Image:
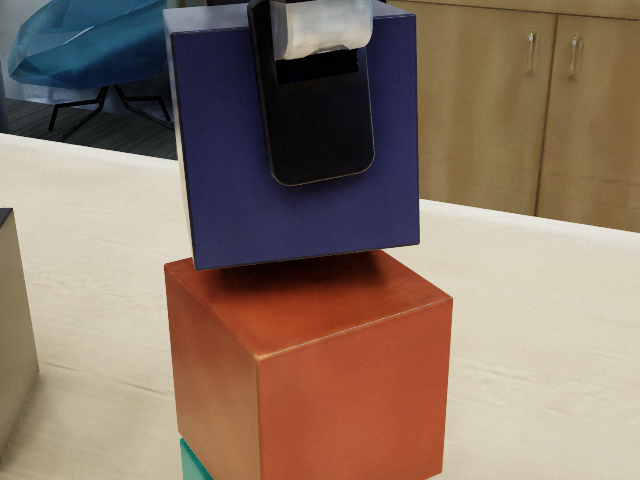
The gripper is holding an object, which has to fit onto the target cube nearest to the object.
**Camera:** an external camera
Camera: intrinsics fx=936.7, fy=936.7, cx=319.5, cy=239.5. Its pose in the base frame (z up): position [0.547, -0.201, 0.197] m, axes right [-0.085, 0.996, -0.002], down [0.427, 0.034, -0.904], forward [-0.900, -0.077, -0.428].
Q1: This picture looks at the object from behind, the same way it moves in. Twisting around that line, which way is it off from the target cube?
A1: Clockwise.
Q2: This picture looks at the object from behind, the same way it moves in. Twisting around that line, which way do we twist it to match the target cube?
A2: Counterclockwise.
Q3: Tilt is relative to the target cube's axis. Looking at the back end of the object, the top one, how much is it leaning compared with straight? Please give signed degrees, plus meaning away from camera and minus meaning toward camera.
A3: +6°
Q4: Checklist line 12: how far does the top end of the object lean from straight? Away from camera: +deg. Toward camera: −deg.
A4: 6°
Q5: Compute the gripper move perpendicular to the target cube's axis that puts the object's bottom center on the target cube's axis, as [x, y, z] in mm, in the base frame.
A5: [11.8, 3.9, 0.0]
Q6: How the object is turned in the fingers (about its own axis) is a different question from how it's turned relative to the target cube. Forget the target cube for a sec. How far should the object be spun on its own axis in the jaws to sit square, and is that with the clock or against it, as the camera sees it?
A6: 6 degrees against the clock
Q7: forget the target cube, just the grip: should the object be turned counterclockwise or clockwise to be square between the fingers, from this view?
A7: counterclockwise
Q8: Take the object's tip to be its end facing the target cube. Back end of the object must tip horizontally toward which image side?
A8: Right
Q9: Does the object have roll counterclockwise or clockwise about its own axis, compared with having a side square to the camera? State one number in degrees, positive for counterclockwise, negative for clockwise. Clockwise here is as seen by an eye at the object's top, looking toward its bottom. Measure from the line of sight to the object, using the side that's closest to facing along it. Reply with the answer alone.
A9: 8
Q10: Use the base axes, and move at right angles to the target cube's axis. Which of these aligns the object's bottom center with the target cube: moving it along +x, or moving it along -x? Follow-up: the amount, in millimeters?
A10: 11.8 mm +x
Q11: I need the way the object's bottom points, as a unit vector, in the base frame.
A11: [0.09, 0.06, -0.99]
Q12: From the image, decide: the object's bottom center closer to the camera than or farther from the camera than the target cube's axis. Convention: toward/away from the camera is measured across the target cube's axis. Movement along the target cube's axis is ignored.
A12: Farther
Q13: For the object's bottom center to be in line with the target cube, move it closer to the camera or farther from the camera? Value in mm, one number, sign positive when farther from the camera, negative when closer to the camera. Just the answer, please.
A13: -12.2
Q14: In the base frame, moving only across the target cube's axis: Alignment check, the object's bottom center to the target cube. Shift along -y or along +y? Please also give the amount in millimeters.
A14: 3.9 mm +y
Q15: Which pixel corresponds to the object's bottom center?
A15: [292, 224]
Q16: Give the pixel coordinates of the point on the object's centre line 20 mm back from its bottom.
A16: [286, 143]
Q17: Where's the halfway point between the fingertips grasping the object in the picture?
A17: [291, 159]
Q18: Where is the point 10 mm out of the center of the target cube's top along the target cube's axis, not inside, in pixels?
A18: [303, 240]
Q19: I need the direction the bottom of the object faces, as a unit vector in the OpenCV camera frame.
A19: [0.05, 0.94, 0.34]
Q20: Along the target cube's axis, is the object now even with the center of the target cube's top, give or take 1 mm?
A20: No
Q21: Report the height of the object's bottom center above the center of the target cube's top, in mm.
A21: 8.6
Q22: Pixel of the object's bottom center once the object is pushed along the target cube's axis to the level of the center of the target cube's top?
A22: [292, 256]
